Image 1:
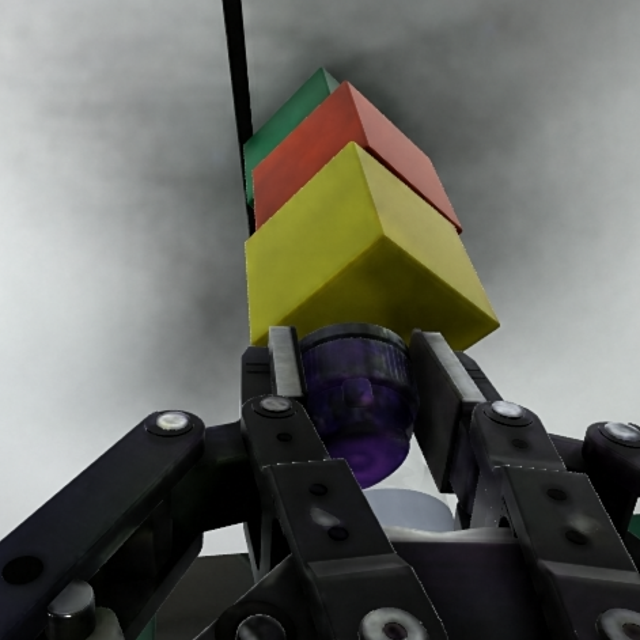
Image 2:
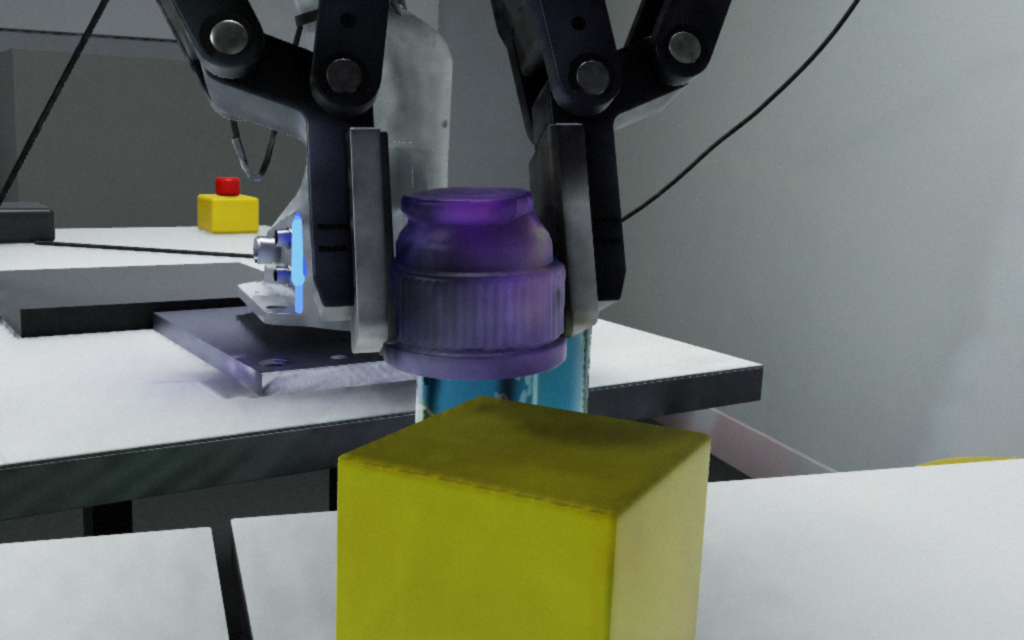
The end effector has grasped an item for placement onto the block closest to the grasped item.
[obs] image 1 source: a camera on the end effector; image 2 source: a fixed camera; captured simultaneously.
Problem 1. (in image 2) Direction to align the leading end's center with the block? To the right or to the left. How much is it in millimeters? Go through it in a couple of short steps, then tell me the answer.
Leading end at [475, 356], block at [535, 443]
Gap along the axis ≈ 14.6 mm
Pushed straight on, it lands at [471, 437]
Its miss has a component of 63.8 px to the left
Scale that way ≈ 5.66 px/mm
Offset = 63.8 / 5.66 = 11.3 mm
So: Right, 11.3 mm
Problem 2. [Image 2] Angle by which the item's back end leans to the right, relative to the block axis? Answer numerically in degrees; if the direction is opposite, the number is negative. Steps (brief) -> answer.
Leading end at [475, 356]
20 mm back along its center line: [474, 243]
If it were straight, that would be at [479, 242]
The difference has a component of 5.0 px to the left
At about 5.84 px/mm, that's 5.0 / 5.84 = 0.9 mm
Its back end leans asin(0.9 / 20) = 3° that way, so its leading end points to the right
So: -3
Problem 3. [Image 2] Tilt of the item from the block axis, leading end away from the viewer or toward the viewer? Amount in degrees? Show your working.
Leading end at [475, 356]
20 mm back along its center line: [474, 243]
If it were straight, that would be at [479, 242]
The difference has a component of 0.5 px toward the viewer
At about 0.67 px/mm, that's 0.5 / 0.67 = 0.7 mm
Its back end leans asin(0.7 / 20) = 2° that way, so its leading end points away from the viewer
So: Away, 2°
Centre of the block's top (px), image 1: [375, 337]
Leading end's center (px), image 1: [347, 365]
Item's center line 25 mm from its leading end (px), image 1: [358, 447]
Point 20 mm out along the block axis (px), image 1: [389, 392]
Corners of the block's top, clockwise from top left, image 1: [249, 346], [383, 233], [503, 327], [369, 417]
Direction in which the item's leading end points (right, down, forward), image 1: [0.01, -0.69, 0.73]
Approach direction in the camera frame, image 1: [-0.04, -0.67, 0.74]
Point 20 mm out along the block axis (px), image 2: [541, 331]
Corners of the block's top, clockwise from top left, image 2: [334, 453], [479, 393], [713, 433], [616, 515]
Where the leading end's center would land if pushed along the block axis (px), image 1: [339, 325]
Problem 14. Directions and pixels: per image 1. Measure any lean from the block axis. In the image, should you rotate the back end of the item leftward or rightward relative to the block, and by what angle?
Rightward, 3°
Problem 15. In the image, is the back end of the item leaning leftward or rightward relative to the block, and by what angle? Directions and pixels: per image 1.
Leftward, 3°
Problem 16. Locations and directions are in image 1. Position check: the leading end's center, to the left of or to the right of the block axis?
Left
